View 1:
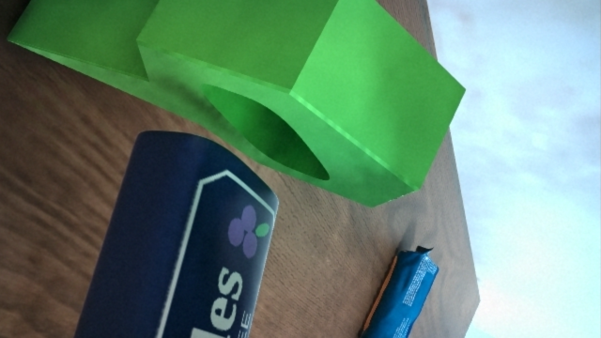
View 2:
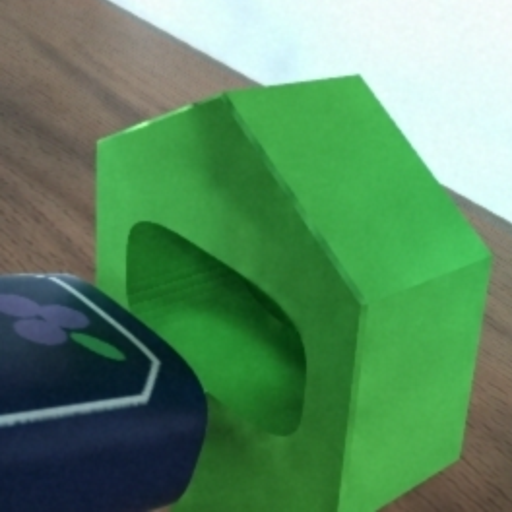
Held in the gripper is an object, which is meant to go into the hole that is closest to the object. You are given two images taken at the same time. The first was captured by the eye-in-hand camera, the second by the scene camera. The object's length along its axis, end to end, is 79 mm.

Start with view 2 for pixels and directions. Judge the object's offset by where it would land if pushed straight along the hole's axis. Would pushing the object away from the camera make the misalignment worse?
Yes
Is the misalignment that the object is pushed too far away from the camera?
Yes
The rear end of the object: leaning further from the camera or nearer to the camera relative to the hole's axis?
nearer
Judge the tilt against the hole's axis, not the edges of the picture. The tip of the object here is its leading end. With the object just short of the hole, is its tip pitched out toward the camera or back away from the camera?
Back away from the camera
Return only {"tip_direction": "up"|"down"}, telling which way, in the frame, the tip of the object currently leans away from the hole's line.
{"tip_direction": "down"}
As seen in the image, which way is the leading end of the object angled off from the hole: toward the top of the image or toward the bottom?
bottom
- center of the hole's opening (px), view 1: [270, 137]
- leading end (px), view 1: [214, 170]
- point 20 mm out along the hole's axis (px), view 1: [226, 220]
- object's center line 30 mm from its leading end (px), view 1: [176, 312]
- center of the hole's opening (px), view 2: [208, 324]
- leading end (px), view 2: [113, 383]
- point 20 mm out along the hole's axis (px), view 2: [61, 375]
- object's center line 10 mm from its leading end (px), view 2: [36, 393]
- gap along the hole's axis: 12 mm
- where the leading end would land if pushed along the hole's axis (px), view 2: [193, 353]
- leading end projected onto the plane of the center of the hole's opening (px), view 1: [240, 122]
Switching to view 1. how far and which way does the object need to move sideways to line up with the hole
7 mm right
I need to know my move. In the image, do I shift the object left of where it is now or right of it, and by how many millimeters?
Right of it, 7 mm
